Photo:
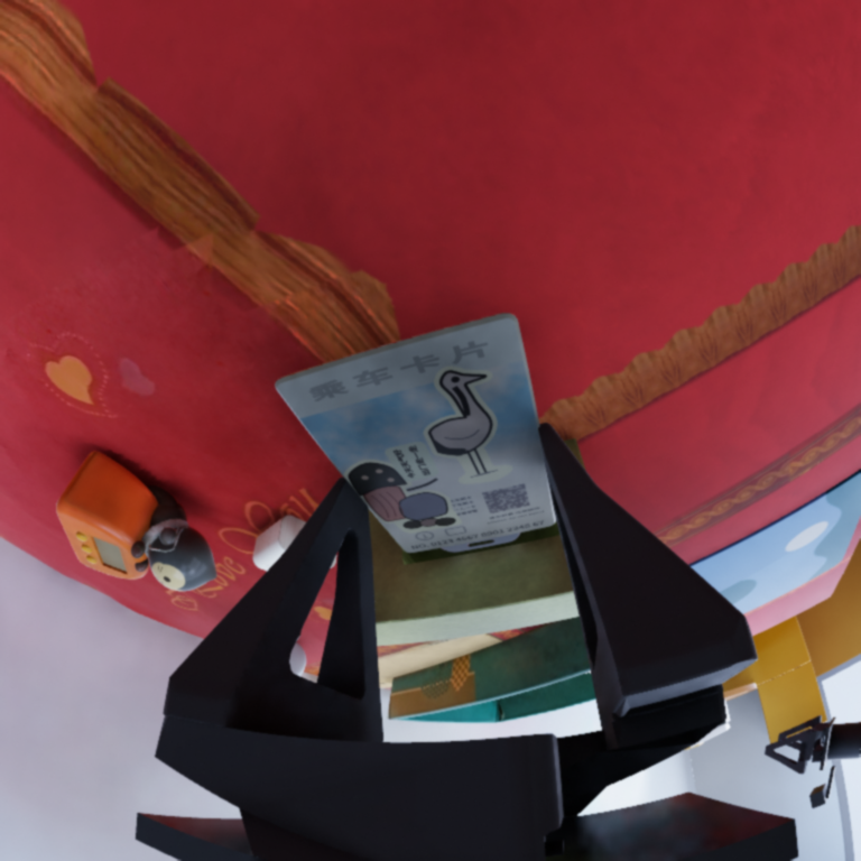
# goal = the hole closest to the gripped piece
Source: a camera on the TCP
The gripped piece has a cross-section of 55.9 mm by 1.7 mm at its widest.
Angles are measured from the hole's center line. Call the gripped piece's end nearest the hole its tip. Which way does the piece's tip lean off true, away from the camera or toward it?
Away
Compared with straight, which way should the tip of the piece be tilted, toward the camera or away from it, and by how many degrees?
Toward the camera, 2°
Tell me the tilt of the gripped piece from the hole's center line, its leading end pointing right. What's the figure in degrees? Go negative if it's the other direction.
1
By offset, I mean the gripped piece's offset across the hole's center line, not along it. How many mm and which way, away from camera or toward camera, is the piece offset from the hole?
2.4 mm toward the camera.
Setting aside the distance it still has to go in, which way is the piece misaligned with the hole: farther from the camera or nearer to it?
Nearer
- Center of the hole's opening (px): [480, 542]
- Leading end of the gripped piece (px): [483, 546]
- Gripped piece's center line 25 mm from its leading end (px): [467, 514]
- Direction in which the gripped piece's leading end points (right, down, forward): [0.30, 0.63, 0.71]
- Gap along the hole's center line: 0.3 mm
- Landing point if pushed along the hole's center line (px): [483, 546]
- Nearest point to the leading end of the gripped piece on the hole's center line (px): [479, 542]
